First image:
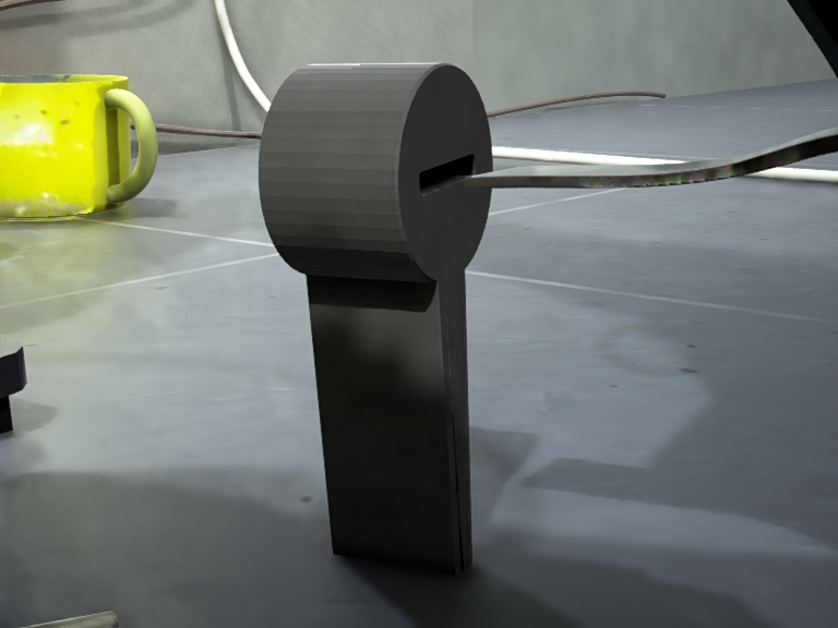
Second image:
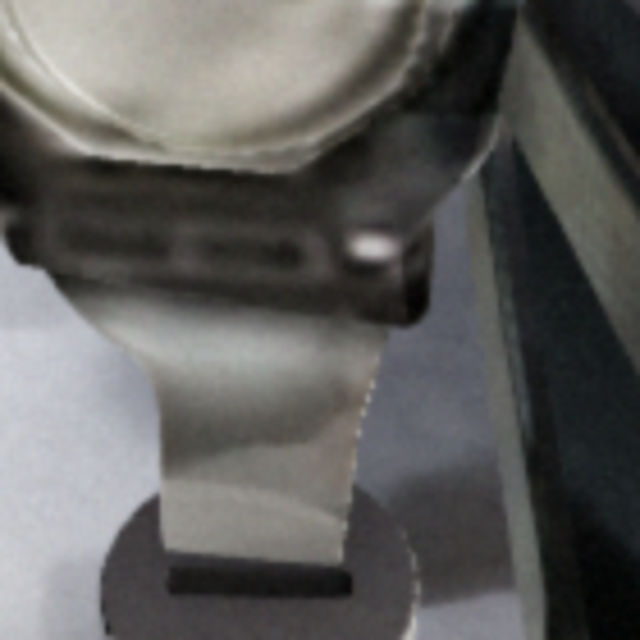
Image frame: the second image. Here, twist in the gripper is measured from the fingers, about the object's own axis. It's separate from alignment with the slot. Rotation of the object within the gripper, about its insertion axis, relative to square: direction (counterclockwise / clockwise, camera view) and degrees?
clockwise, 9°
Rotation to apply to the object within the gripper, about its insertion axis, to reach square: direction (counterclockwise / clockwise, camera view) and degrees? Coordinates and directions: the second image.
counterclockwise, 9°
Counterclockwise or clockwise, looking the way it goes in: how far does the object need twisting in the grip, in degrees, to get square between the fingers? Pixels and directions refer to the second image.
counterclockwise, 9 degrees
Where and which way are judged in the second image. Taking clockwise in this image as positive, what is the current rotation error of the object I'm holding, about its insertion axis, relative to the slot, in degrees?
+4°
